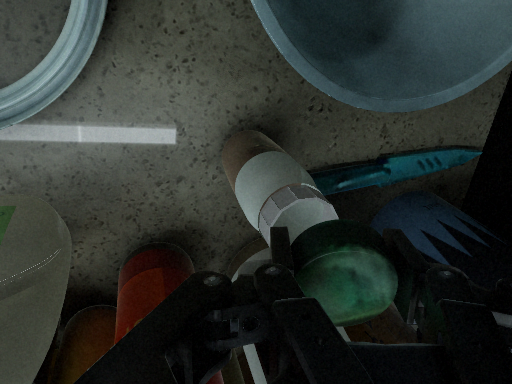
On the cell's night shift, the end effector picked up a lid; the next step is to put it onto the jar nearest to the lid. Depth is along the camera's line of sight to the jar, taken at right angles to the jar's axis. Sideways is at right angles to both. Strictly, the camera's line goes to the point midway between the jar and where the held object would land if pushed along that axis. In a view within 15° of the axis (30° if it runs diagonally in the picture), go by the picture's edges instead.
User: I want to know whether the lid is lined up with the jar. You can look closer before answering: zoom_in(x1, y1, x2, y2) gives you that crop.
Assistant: zoom_in(240, 140, 410, 310)
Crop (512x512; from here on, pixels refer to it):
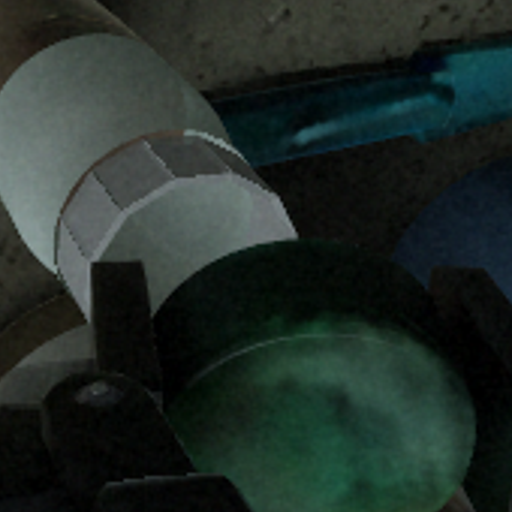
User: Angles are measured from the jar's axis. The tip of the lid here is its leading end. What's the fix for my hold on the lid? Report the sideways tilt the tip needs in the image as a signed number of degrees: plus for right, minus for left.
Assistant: -17°
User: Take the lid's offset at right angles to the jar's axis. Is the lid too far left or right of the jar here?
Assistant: right
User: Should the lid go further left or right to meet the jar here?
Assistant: left
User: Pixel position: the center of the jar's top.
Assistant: (192, 276)
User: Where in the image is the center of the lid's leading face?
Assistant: (290, 361)
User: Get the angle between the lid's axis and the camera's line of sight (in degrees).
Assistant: 42°
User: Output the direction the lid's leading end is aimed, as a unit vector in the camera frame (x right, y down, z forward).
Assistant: [0.02, -0.52, 0.85]
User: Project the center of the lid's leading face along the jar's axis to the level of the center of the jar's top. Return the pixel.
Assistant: (210, 260)
